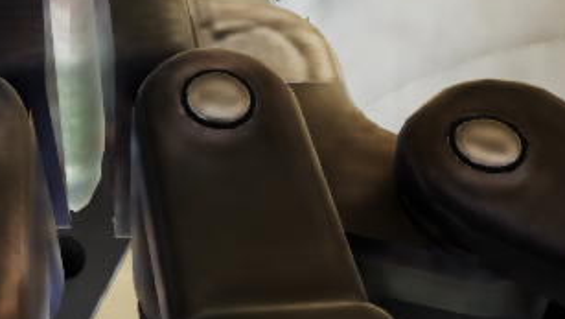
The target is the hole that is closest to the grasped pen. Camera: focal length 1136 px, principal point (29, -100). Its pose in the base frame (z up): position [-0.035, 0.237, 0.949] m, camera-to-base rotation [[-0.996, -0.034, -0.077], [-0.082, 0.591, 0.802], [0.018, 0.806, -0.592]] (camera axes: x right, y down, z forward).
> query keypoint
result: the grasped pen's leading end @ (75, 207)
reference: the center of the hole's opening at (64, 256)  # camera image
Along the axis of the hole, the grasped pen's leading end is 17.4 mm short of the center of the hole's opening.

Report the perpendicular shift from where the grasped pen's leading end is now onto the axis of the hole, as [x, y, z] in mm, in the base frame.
[0.2, 0.0, 2.7]
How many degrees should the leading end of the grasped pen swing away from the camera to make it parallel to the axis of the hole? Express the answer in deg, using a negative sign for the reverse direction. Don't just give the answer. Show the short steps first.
Leading end at (75, 207)
50 mm back along its center line: (72, 74)
If it were straight, that would be at (117, 72)
The difference has a component of 14.5 px nearer to the camera
At about 6.39 px/mm, that's 14.5 / 6.39 = 2.3 mm
Its back end leans asin(2.3 / 50) = 3° that way, so its leading end points further from the camera
Answer: -3
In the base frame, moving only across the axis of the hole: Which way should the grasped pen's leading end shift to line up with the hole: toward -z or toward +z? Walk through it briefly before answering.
Move to the right ≈ 0.7 mm, along [-0.95, 0.00, 0.33]
Move further from the camera ≈ -2.6 mm, along [-0.33, 0.00, -0.95]
z: 0.7 × 0.33 + -2.6 × -0.95 = 2.7 mm
Answer: +z
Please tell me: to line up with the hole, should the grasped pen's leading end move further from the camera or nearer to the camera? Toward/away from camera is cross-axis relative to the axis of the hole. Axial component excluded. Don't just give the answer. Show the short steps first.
Leading end at (75, 207), hole at (64, 256)
Gap along the axis ≈ 17.4 mm
Pushed straight in, it lands at (64, 242)
Its miss has a component of 13.8 px further from the camera
Scale that way ≈ 5.26 px/mm
Offset = 13.8 / 5.26 = 2.6 mm
Answer: nearer
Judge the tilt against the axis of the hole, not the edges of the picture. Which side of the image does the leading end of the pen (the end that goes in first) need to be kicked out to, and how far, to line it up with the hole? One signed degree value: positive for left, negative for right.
7°
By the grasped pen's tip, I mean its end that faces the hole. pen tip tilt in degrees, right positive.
7
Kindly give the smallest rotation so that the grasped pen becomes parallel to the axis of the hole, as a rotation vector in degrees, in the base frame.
[0, 0, -7]
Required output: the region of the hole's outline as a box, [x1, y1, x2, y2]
[42, 235, 85, 278]
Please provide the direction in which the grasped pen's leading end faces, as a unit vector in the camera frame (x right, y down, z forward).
[0.04, 0.59, 0.81]
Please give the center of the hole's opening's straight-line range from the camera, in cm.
22.0 cm
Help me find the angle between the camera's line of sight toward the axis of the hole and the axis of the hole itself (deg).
20
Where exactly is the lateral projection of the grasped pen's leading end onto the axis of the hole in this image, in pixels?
(75, 222)
